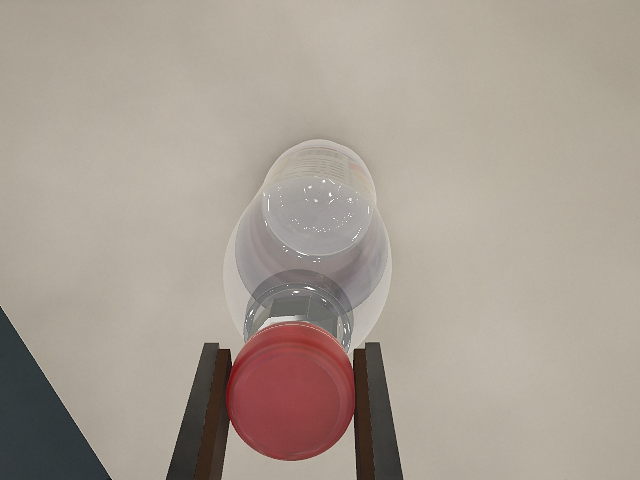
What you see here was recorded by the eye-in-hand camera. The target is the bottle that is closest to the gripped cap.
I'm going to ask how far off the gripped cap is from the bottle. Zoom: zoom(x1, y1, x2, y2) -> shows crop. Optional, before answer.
zoom(190, 270, 400, 480)
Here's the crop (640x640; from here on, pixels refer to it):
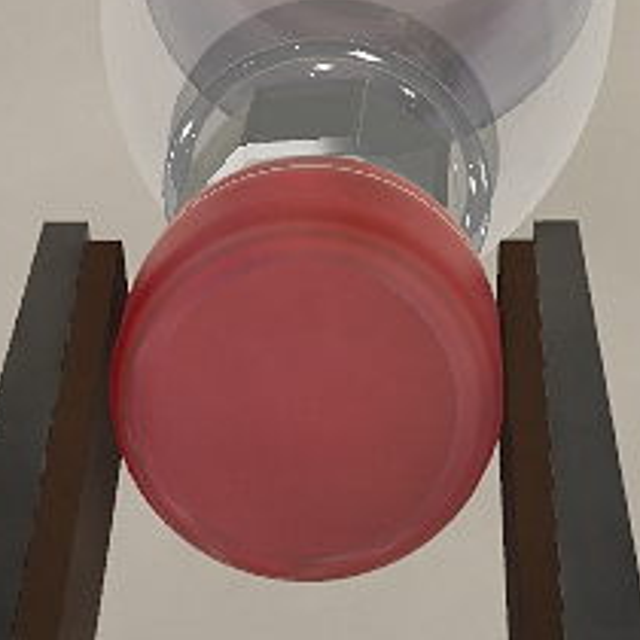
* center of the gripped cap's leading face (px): (314, 329)
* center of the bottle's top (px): (314, 270)
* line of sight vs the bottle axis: 27 degrees
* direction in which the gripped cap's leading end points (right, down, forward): [0.00, -0.14, 0.99]
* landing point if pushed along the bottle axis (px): (318, 304)
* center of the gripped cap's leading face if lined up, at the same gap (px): (310, 294)
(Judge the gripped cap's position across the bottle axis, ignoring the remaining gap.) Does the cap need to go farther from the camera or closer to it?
Closer to the camera, by 3.3 mm.
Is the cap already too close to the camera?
No
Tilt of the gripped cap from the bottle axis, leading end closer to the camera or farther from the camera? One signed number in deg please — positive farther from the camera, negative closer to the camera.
9
